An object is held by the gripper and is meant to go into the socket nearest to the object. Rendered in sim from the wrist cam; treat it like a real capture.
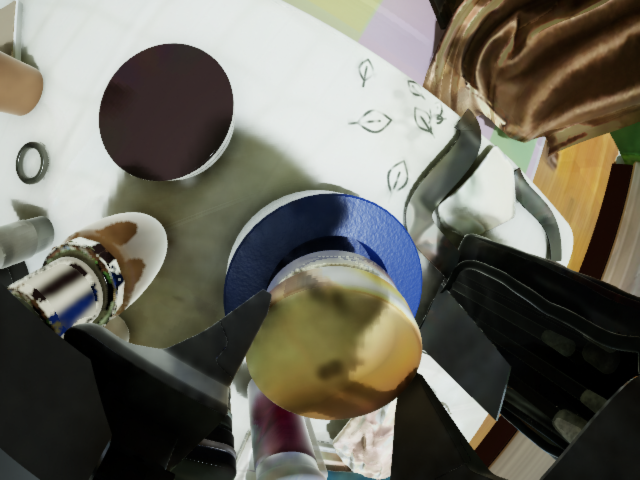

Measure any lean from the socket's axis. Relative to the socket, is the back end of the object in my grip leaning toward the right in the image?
No
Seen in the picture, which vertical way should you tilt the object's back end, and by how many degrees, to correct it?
Up, 7°
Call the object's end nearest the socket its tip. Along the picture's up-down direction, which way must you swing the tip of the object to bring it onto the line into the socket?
Downward
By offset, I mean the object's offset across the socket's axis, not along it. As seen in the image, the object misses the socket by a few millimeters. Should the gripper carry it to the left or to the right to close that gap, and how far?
To the right, 4.3 mm
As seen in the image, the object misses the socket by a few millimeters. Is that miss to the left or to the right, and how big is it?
To the left, 4.3 mm
